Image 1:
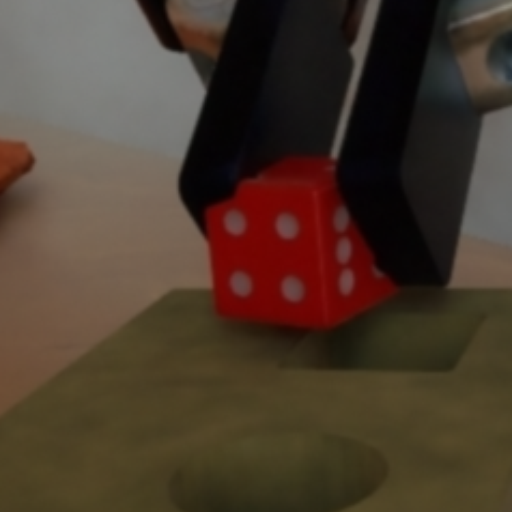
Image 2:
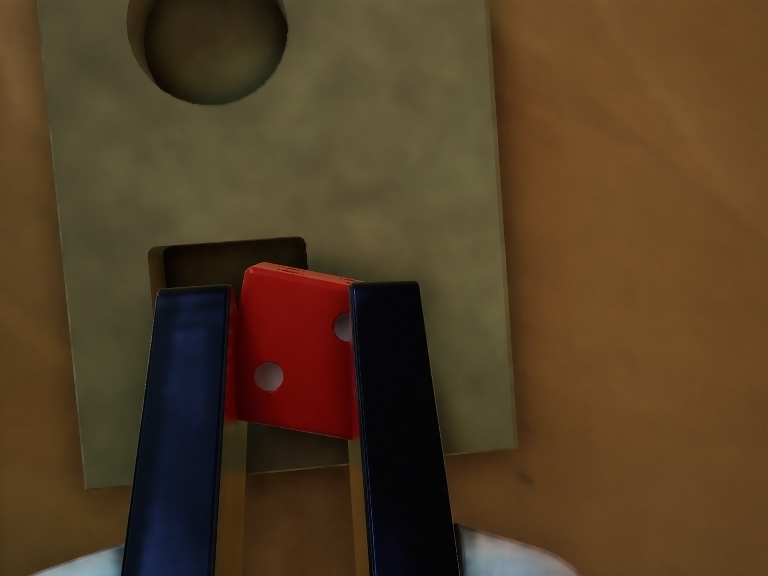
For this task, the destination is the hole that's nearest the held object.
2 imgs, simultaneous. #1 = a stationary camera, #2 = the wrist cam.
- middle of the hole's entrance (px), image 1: [385, 340]
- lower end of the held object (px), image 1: [309, 305]
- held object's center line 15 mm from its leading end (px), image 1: [297, 174]
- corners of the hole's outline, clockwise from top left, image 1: [328, 312], [488, 313], [452, 372], [274, 368]
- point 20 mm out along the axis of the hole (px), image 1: [369, 160]
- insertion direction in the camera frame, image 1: [0.10, 0.98, 0.20]
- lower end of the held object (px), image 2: [310, 336]
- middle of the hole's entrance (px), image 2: [233, 319]
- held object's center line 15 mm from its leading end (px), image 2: [308, 355]
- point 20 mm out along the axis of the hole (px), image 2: [210, 337]
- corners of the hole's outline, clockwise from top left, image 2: [146, 247], [305, 235], [317, 389], [161, 403]
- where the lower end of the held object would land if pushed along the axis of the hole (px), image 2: [311, 333]
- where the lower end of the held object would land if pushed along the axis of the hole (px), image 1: [311, 331]
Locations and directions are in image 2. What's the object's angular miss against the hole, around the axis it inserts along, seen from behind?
16 degrees clockwise
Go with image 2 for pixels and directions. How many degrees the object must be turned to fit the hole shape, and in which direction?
16° counterclockwise
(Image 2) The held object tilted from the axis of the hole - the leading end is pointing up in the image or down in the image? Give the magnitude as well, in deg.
up, 1°
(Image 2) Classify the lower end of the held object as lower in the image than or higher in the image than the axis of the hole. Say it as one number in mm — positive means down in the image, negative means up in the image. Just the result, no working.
1.9
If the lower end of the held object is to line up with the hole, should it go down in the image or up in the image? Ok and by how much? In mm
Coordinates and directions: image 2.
up, 1.9 mm
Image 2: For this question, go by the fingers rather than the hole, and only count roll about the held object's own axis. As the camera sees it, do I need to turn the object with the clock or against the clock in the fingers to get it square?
against
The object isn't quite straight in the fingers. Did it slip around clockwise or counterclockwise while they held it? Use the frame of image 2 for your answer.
It slipped around clockwise, 12 degrees.
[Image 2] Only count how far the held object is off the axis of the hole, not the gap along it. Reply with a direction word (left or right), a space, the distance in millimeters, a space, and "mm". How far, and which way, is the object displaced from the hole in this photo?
right 9.5 mm
